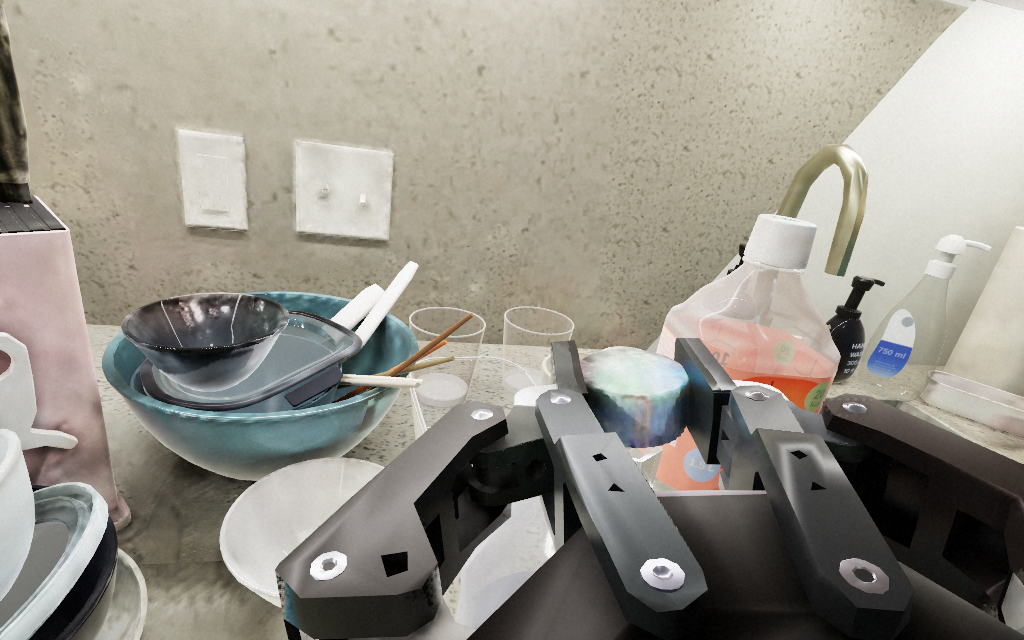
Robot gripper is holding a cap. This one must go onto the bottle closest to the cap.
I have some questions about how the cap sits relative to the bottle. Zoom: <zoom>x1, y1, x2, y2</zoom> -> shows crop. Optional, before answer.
<zoom>550, 330, 720, 500</zoom>
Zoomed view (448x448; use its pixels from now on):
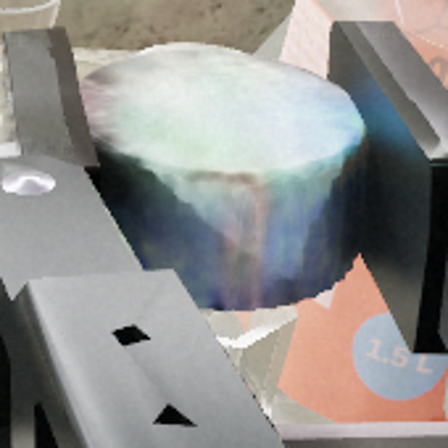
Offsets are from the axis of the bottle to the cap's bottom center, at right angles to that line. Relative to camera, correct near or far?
Near
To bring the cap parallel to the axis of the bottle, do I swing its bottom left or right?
Left
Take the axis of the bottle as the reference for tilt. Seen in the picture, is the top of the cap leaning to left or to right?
left
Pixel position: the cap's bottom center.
(206, 230)
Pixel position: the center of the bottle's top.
(177, 271)
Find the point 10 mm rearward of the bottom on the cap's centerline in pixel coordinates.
(211, 153)
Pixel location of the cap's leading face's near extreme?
(187, 310)
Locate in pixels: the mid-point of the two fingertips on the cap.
(192, 100)
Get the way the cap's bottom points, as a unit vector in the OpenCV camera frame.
[0.02, 0.94, 0.35]
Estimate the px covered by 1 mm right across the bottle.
8.9
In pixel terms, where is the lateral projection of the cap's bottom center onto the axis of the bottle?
(187, 232)
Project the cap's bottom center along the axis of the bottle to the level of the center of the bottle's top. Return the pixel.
(196, 268)
